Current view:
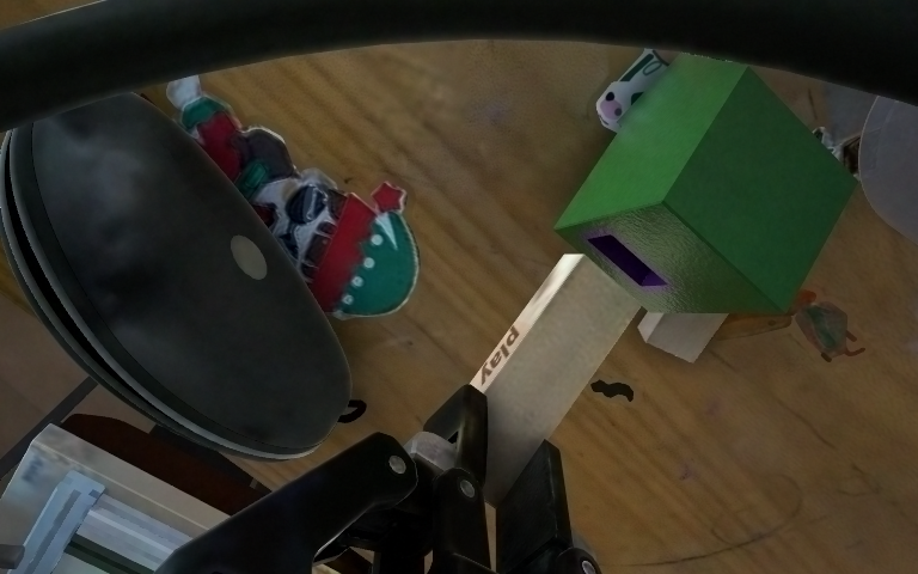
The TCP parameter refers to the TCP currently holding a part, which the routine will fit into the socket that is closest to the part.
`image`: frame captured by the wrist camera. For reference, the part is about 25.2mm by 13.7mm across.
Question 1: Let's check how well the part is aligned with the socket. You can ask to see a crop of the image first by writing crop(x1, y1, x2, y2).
crop(500, 110, 910, 520)
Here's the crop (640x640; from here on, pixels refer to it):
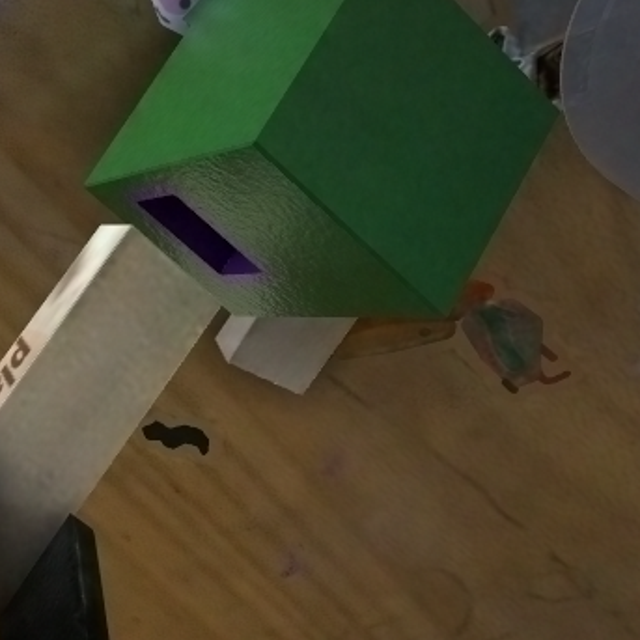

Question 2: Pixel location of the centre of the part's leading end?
(161, 263)

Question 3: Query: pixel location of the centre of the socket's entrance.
(198, 236)

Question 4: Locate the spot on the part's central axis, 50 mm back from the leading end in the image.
(12, 471)

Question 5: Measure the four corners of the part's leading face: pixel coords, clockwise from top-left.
(100, 223), (132, 223), (224, 304), (187, 299)

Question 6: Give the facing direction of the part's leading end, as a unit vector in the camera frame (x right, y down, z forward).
[0.60, -0.79, 0.13]

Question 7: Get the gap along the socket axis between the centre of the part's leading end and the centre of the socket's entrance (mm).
14.7 mm

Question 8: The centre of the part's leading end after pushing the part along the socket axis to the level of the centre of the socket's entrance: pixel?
(198, 204)

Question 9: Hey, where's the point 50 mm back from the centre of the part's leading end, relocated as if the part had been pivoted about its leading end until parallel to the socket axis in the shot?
(24, 477)

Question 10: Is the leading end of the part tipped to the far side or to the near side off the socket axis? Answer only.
Near side

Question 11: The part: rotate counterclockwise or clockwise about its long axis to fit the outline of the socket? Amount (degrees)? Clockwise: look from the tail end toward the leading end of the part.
0°

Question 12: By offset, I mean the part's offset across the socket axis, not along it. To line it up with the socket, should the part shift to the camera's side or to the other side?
the other side

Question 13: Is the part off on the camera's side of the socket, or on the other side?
the camera's side
